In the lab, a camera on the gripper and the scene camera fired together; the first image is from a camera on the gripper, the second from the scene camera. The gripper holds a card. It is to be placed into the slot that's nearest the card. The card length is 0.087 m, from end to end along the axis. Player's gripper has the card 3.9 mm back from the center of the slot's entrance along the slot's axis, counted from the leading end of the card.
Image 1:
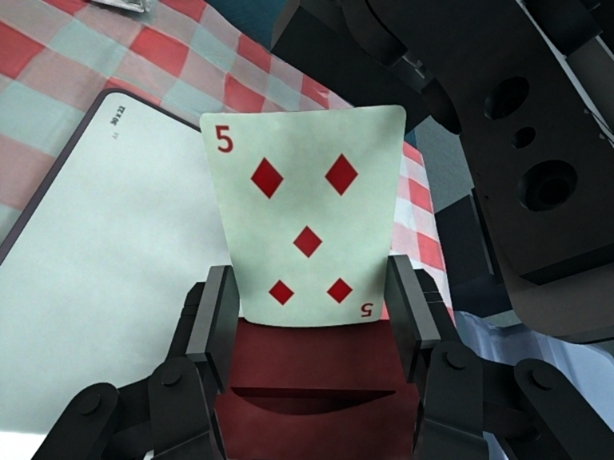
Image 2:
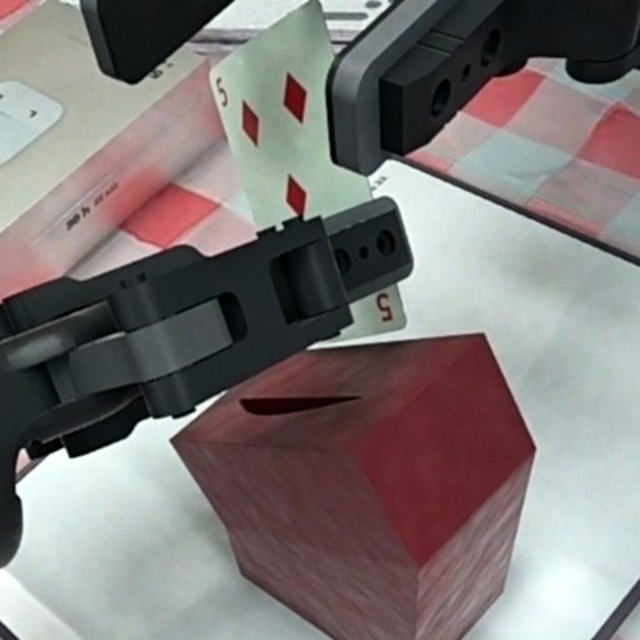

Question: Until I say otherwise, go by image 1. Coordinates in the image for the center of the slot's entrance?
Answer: (311, 401)

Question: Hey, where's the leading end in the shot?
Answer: (312, 323)

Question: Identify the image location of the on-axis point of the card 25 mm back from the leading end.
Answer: (309, 279)

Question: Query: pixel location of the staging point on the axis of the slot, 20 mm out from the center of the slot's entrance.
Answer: (311, 386)

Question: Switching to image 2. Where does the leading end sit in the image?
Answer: (342, 340)

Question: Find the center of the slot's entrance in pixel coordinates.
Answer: (285, 406)

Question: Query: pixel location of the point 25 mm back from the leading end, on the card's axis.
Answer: (318, 258)

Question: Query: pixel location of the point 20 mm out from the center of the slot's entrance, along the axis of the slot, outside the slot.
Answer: (251, 349)

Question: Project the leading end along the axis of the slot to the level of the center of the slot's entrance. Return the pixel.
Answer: (348, 351)

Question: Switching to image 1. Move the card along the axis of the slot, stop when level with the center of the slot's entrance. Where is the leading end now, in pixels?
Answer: (312, 327)

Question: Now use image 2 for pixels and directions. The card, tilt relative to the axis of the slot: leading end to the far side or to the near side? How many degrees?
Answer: 10 degrees to the near side

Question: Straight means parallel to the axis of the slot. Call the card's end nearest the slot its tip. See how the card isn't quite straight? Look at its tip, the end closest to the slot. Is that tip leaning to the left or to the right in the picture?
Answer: Left

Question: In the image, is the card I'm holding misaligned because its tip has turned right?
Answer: No

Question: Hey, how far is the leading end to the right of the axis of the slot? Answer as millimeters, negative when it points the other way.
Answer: 24.2

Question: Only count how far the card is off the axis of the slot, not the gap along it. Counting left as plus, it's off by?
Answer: -24.2 mm

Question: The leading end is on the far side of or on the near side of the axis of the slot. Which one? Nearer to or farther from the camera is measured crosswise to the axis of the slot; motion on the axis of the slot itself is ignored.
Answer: Far side
